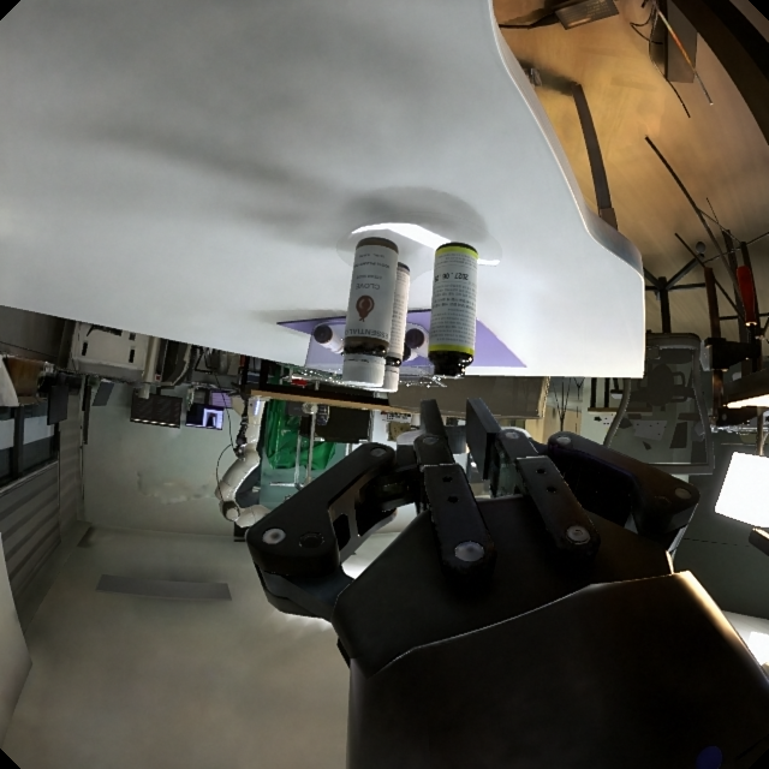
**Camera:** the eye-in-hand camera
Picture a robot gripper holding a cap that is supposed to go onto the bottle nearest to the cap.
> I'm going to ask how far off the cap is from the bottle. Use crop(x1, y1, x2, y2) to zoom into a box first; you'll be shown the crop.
crop(390, 350, 520, 480)
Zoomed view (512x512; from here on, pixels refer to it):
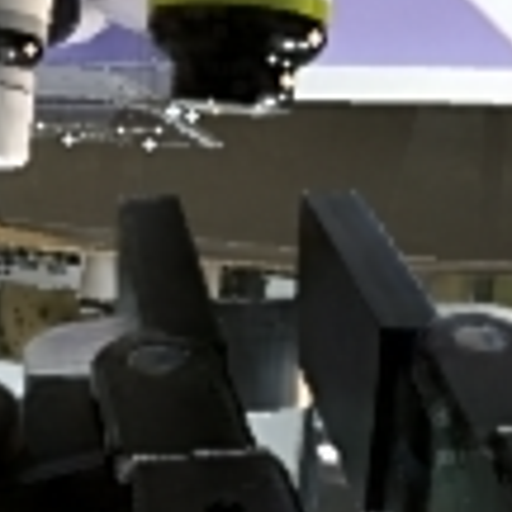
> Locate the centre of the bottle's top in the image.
(231, 105)
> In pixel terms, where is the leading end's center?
(226, 299)
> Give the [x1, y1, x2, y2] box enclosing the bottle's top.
[169, 96, 293, 114]
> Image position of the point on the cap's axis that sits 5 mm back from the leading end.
(227, 339)
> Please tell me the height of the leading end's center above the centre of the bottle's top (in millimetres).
24.6 mm
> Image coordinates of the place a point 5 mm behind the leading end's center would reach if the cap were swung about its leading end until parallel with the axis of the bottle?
(222, 339)
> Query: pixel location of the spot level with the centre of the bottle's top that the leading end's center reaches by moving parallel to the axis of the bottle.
(243, 105)
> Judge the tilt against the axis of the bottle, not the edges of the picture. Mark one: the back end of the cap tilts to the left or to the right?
right
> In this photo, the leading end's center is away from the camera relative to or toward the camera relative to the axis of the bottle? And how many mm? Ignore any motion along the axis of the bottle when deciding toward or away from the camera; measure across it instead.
Hard to tell from this view: somewhere between 6.0 mm toward and 15.0 mm away. A closer look or another angle would help.
